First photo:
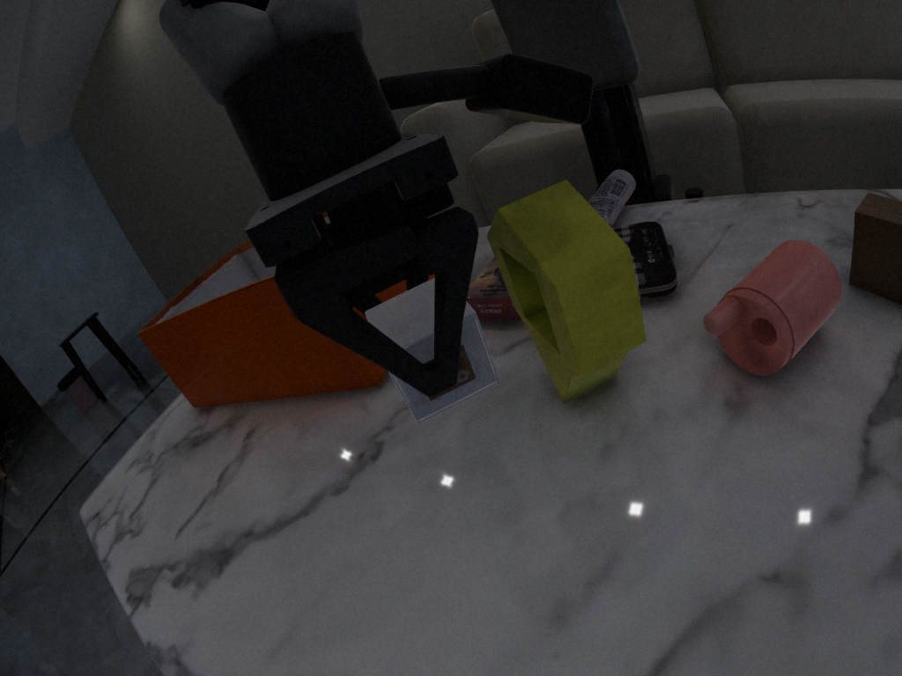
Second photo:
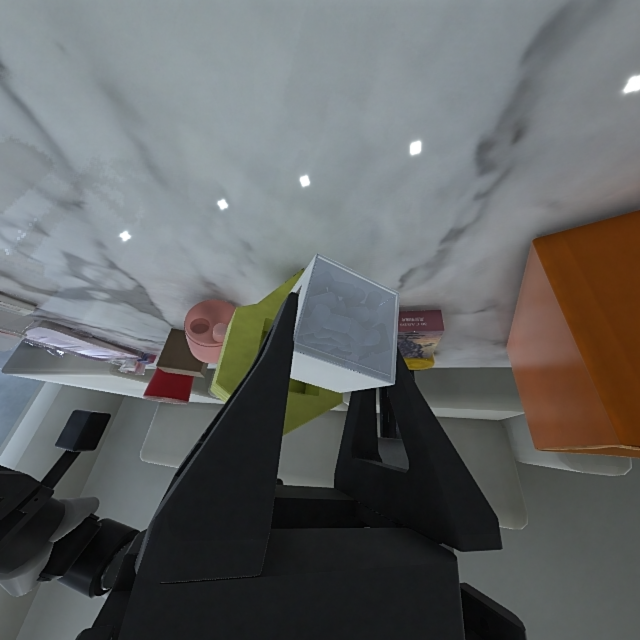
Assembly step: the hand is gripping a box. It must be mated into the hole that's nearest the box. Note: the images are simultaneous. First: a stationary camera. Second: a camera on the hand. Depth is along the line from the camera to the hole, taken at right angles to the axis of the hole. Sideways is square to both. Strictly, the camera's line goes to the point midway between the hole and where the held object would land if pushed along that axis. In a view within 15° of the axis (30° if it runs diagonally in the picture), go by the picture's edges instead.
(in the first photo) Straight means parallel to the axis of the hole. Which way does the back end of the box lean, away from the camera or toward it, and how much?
Toward the camera, 4 degrees.

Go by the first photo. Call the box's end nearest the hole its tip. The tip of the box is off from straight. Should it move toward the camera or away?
toward
